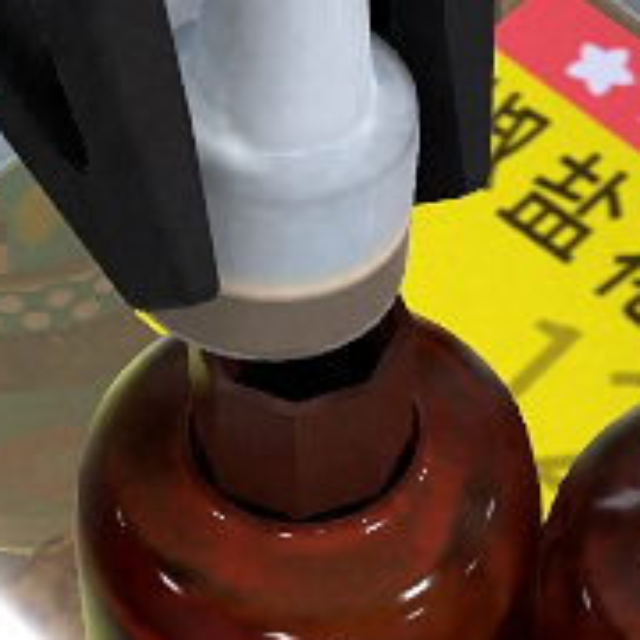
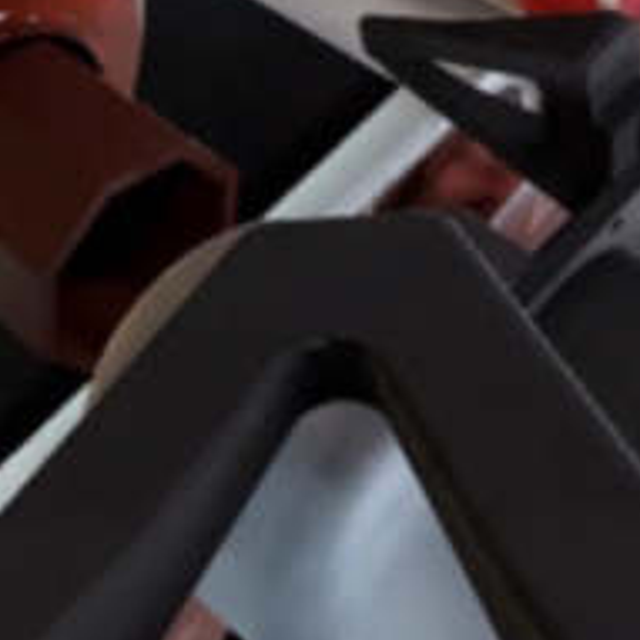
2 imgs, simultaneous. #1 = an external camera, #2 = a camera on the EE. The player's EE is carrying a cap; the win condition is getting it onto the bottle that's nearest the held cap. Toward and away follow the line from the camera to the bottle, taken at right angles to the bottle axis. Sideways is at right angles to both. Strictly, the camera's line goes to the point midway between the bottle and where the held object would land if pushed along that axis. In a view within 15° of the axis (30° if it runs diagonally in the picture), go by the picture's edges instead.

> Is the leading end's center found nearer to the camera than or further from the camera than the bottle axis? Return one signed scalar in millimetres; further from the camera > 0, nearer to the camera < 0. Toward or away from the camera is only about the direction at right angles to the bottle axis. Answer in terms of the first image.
-0.2
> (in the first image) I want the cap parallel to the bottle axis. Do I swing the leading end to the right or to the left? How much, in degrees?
5° right
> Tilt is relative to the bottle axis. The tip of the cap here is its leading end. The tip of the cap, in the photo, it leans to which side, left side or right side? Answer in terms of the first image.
left
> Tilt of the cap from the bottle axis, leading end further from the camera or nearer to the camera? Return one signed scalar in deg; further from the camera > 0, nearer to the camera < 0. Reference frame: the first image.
-7
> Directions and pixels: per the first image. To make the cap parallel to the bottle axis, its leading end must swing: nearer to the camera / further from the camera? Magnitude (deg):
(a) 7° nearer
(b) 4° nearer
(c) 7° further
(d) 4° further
c
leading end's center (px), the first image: (260, 257)
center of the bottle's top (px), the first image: (299, 322)
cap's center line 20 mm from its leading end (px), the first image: (274, 104)
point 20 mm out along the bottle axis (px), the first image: (295, 196)
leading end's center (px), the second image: (223, 375)
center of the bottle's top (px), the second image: (142, 263)
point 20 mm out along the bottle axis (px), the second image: (321, 406)
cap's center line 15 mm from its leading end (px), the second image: (356, 483)
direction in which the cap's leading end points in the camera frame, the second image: [-0.57, -0.42, 0.71]
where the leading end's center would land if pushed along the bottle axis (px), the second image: (131, 299)
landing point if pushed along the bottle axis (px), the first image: (263, 325)
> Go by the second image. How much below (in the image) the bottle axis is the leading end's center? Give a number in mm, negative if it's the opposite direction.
2.8
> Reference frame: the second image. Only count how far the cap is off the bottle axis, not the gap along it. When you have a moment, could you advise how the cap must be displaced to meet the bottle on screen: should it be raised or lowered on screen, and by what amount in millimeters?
Raised, 2.8 mm
